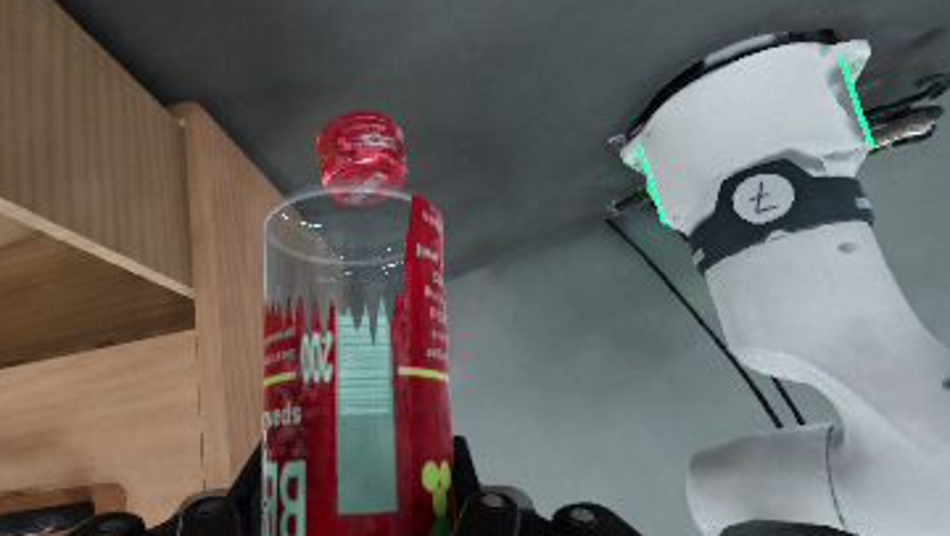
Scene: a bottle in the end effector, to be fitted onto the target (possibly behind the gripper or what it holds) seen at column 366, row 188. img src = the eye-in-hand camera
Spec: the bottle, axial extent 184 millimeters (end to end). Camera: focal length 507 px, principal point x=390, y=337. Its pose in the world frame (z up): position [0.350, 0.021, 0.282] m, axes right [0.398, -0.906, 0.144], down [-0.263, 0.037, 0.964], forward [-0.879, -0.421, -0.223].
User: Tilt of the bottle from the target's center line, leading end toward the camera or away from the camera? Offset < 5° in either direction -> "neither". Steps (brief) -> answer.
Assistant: If it were straight, the bottle would be seen about 63° from end-on
It's seen about 63° from end-on
Its tail end leans 63 - 63 = 0°
So: neither
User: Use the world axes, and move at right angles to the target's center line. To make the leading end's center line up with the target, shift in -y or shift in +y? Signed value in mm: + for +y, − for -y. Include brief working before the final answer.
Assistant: Move right ≈ 5.2 mm, along [0.41, -0.91, 0.00]
Move away from the camera ≈ 2.5 mm, along [-0.91, -0.41, 0.00]
y: 5.2 × -0.91 + 2.5 × -0.41 = -5.8 mm
So: -5.8
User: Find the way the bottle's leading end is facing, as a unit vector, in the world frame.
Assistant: [0.04, -0.10, -0.99]
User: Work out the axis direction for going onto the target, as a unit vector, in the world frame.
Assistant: [0.00, 0.00, -1.00]
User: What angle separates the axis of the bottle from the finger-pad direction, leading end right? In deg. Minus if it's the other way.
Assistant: -1
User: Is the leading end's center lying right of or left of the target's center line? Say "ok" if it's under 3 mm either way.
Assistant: Left
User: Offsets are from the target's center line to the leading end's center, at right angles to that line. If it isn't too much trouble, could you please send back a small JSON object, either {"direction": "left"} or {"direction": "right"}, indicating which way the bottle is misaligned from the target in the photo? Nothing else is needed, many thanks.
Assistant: {"direction": "left"}
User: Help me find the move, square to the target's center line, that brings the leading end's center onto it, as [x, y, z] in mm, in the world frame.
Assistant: [-0.1, -5.8, 0.0]
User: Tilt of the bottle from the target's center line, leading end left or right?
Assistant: Right
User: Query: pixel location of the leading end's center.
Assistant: x=353, y=219
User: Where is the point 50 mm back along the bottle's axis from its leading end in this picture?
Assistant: x=356, y=378
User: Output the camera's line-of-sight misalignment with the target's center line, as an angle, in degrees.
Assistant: 60°
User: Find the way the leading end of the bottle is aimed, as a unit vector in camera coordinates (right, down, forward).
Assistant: [-0.03, -0.97, 0.23]
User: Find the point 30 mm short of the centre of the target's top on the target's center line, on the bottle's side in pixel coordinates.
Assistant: x=379, y=276
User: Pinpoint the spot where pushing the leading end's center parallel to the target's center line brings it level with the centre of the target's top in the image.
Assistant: x=349, y=186
